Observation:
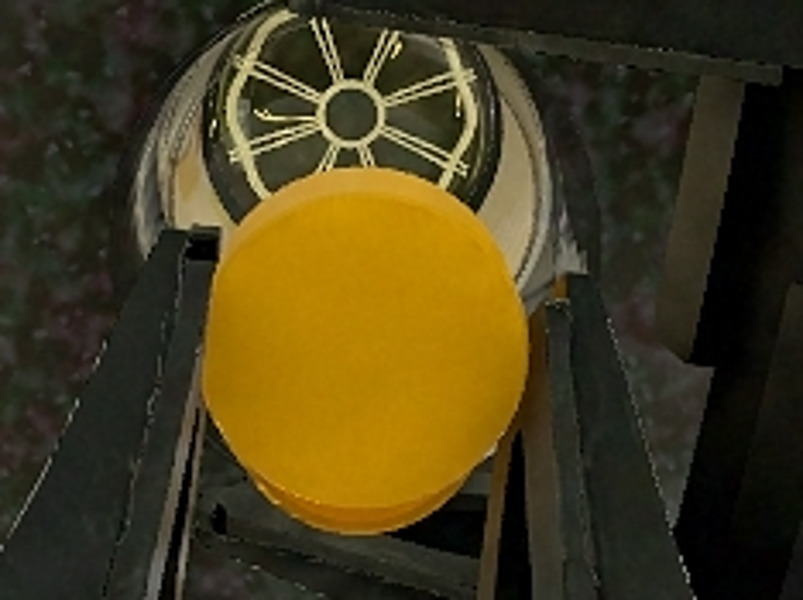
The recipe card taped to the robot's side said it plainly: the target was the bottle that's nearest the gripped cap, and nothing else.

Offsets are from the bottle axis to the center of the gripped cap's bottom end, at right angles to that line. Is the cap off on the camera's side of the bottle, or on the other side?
the camera's side
